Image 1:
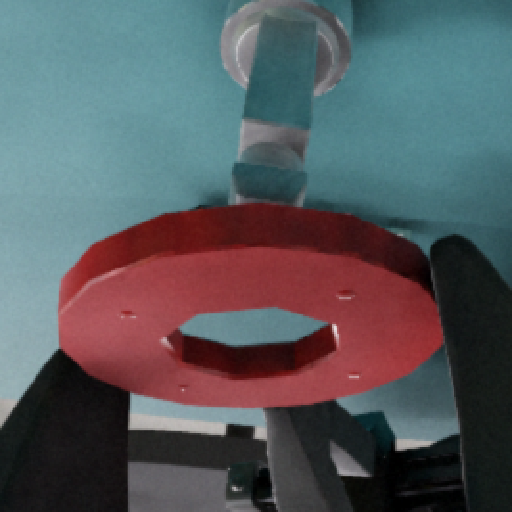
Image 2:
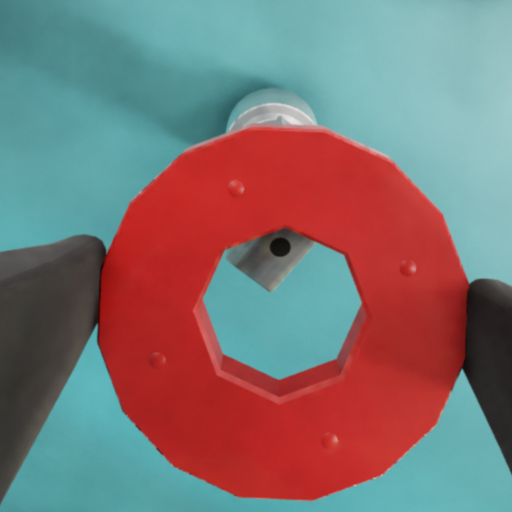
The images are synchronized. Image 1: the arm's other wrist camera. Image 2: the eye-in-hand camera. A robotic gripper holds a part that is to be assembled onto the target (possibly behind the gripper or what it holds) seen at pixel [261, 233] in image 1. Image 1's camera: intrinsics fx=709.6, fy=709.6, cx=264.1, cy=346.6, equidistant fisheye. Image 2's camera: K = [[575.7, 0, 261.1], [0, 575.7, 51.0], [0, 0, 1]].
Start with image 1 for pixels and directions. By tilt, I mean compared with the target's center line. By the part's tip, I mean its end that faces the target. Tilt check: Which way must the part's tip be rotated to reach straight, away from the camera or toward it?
The tip must be rotated 8° away from the camera.
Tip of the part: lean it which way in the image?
Right
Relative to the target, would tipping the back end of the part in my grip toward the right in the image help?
No
